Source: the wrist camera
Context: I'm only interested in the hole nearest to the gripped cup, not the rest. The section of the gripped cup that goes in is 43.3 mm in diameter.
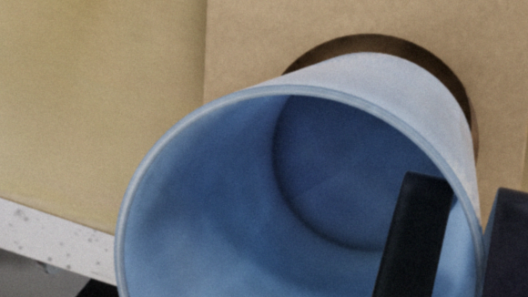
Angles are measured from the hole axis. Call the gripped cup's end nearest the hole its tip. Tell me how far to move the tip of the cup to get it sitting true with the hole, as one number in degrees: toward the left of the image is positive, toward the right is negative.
8°
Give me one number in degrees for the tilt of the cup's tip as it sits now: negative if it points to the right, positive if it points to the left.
-8°
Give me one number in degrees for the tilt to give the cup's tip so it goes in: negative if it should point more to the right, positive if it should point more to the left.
+8°
